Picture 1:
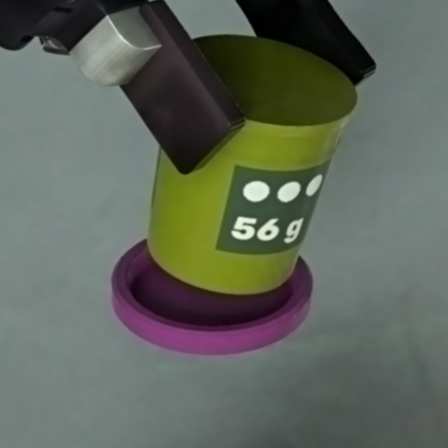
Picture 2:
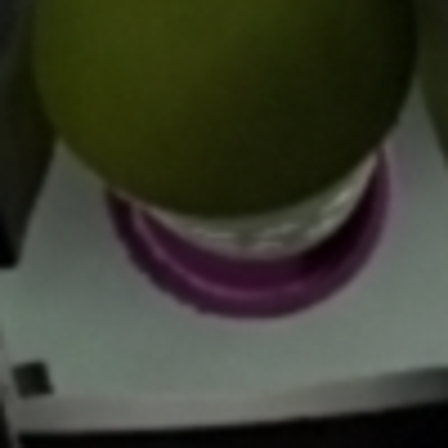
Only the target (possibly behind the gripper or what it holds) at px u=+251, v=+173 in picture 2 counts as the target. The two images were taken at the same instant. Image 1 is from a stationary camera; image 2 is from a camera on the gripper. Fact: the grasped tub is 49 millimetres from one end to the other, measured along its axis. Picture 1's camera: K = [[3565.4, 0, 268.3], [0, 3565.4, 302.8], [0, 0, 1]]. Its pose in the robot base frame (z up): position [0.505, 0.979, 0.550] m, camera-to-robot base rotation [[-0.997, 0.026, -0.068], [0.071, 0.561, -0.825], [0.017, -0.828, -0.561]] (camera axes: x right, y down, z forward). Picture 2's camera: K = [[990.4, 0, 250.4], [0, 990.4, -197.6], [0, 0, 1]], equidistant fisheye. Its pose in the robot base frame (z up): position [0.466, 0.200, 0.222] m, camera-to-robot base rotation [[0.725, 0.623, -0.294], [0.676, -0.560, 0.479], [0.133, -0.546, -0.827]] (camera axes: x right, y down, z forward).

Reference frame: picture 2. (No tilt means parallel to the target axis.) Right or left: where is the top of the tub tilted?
left
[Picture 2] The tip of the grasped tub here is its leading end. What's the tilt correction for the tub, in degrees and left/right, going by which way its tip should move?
10° left
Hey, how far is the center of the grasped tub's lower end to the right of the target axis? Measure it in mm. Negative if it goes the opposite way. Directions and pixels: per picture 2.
-0.3
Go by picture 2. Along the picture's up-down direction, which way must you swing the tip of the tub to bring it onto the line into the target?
Upward
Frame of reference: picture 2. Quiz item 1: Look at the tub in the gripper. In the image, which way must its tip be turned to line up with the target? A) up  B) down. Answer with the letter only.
A
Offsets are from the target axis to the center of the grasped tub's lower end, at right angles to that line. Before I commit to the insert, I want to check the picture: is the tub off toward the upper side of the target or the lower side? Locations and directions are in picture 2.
It's off toward the upper side in the picture.
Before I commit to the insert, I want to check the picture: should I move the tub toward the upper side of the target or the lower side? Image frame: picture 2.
Move it toward the lower side in the picture.
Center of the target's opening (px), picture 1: (212, 277)
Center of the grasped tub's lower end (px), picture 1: (219, 256)
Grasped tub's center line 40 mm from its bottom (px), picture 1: (250, 115)
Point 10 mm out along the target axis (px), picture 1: (212, 243)
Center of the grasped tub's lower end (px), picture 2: (255, 152)
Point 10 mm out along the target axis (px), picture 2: (259, 161)
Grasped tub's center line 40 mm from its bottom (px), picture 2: (242, 56)
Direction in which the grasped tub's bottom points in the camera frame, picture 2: [0.04, 0.62, 0.79]
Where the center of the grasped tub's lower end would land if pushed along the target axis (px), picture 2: (249, 161)
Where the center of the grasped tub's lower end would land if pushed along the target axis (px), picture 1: (219, 279)
